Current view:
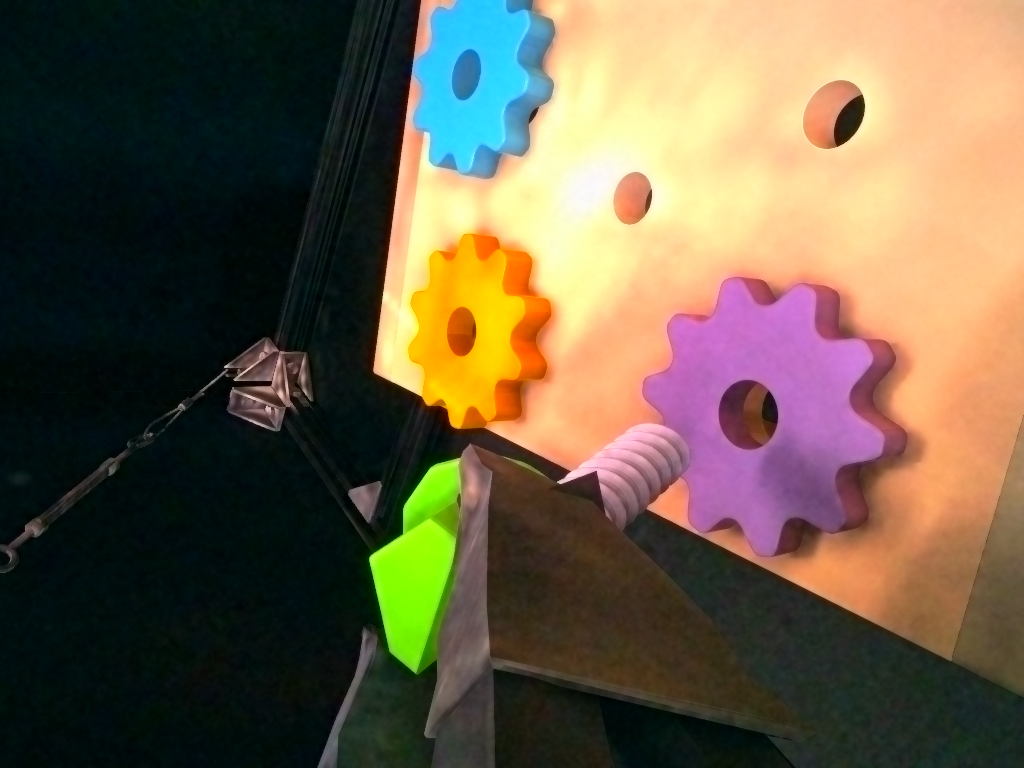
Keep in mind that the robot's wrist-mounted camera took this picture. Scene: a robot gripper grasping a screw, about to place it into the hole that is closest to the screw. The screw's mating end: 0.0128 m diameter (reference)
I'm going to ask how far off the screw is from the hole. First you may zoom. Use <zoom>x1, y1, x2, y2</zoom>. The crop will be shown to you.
<zoom>500, 270, 800, 570</zoom>
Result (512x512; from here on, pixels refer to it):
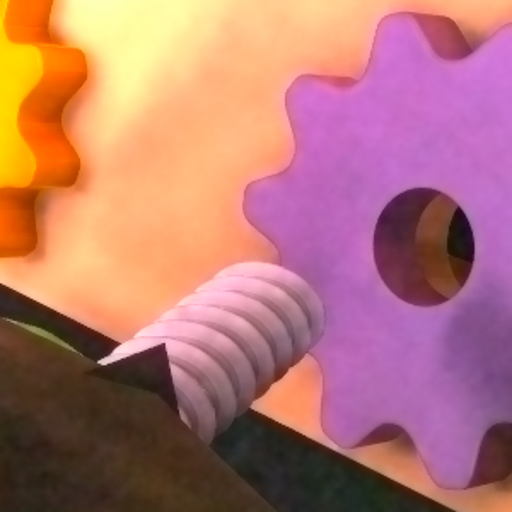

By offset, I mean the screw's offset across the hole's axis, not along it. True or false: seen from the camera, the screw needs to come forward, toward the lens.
True

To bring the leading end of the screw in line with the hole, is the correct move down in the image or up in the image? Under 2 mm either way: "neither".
Up

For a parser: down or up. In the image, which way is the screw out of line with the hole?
down

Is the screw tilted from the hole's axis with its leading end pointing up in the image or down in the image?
Up

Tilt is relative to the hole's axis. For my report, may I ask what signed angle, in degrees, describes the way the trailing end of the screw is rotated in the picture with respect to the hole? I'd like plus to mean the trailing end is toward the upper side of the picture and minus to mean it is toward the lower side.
-18°

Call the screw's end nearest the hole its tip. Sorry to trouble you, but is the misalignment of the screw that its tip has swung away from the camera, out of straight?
Yes

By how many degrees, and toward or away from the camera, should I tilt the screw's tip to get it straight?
12 degrees, toward the camera.

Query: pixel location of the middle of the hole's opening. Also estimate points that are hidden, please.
(421, 247)

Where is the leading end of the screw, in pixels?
(277, 305)

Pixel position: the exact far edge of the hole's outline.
(372, 251)

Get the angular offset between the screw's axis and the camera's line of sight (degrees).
34°

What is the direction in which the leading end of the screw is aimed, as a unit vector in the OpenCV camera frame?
[0.56, -0.30, 0.77]

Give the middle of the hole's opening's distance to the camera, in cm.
17.0 cm

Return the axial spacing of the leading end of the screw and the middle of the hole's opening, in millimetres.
24.1 mm

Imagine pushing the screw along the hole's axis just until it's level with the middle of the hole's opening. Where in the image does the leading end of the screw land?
(416, 292)
